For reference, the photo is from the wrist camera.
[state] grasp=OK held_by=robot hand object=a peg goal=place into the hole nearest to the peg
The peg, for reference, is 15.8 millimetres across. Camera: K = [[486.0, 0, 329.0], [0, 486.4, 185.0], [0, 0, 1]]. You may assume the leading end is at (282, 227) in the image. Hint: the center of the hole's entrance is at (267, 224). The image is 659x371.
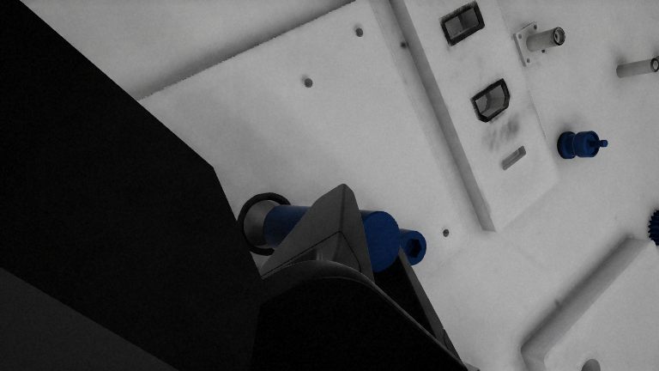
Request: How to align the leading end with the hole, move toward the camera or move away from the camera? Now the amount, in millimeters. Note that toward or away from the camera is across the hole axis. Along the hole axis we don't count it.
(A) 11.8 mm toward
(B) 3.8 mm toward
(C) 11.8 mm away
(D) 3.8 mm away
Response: B

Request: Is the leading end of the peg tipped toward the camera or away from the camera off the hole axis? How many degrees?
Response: Toward, 7 degrees

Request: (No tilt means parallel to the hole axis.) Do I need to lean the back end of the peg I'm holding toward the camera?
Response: Yes.

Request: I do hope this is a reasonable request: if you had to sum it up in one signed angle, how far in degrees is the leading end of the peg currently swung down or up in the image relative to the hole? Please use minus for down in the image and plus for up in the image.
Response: -3°

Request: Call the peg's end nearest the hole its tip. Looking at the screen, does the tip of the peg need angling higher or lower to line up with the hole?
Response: Higher
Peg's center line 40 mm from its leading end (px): (357, 238)
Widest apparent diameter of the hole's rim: 49 px
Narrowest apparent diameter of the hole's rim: 45 px
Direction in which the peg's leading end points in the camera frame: [-0.59, 0.00, 0.81]
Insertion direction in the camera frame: [-0.48, -0.03, 0.88]
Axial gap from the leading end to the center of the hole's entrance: 4.9 mm
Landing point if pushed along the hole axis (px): (277, 226)
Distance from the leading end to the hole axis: 3.8 mm
